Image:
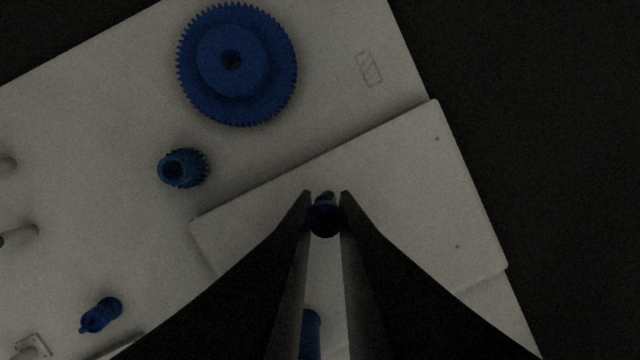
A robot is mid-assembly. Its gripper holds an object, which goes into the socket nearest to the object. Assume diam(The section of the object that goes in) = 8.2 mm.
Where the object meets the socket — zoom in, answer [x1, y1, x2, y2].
[260, 160, 360, 260]
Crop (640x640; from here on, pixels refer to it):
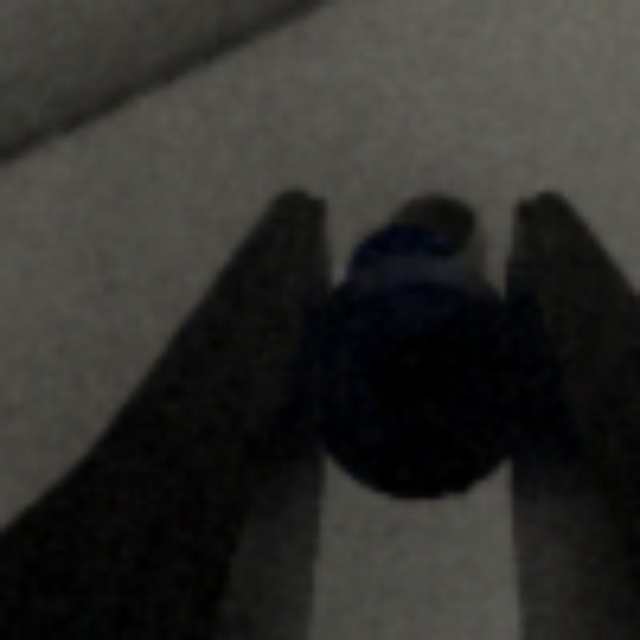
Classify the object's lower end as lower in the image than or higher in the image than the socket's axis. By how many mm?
higher, 2 mm
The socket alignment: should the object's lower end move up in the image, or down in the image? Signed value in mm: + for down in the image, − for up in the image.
2
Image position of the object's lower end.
[402, 277]
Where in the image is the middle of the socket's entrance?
[434, 247]
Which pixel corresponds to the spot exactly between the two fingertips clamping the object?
[410, 234]
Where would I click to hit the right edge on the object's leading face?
[460, 276]
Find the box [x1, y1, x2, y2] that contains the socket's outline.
[381, 195, 487, 299]
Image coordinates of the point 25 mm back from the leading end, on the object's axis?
[415, 370]
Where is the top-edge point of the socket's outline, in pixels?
[434, 195]
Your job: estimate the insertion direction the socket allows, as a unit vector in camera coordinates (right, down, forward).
[-0.03, -0.12, 0.99]
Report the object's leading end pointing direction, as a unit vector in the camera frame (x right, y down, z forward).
[-0.02, -0.13, 0.99]
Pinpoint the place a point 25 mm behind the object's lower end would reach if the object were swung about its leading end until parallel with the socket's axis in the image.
[418, 366]
